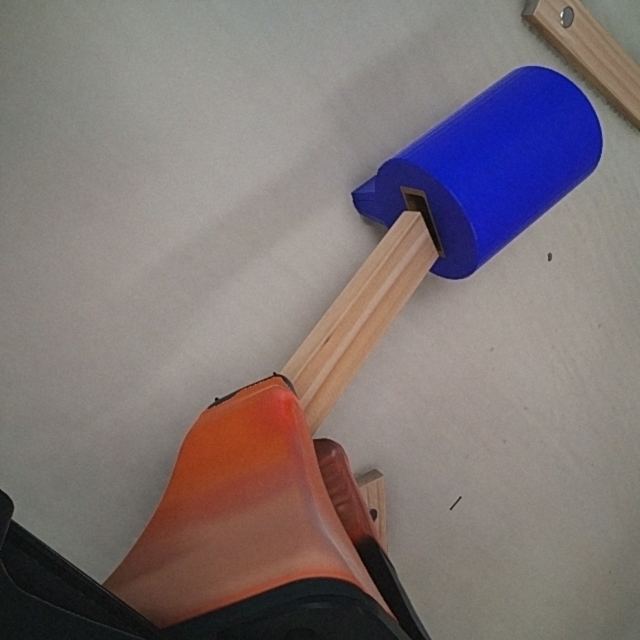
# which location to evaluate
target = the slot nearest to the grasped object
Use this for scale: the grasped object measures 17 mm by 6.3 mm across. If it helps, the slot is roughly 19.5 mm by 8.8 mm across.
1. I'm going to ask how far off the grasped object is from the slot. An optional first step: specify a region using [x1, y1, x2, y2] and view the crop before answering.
[150, 30, 480, 360]
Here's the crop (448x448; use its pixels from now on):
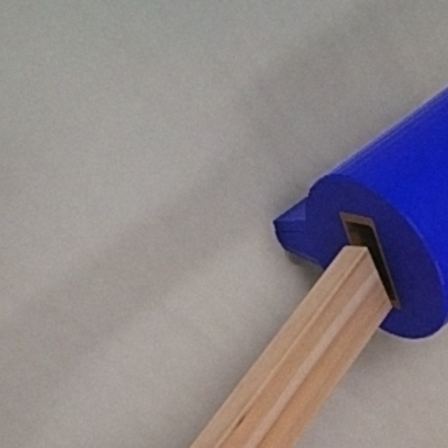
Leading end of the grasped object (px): (369, 276)
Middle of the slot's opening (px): (370, 261)
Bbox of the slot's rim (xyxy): [344, 220, 396, 301]
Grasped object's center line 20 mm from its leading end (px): (322, 339)
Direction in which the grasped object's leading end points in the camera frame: [0.55, -0.72, 0.43]
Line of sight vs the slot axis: 60 degrees
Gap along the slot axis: 3.8 mm
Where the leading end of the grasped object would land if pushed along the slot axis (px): (381, 266)
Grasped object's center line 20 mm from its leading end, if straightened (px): (302, 328)

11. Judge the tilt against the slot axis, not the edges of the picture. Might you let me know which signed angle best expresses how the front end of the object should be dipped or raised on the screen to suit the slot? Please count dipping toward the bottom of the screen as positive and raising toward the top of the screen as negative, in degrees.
+13°

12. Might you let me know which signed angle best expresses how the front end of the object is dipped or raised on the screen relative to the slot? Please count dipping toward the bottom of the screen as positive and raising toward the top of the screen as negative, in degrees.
-13°

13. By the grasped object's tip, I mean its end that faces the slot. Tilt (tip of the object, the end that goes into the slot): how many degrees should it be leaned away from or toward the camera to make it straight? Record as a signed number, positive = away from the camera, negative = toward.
-8°

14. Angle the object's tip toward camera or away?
toward

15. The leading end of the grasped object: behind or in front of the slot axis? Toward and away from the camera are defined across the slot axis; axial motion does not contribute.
In front

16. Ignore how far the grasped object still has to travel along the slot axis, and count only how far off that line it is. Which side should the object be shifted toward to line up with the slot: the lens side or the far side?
the far side

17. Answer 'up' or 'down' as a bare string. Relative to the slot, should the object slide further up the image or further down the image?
up

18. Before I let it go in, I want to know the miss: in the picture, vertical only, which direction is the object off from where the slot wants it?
Down
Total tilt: 15 degrees
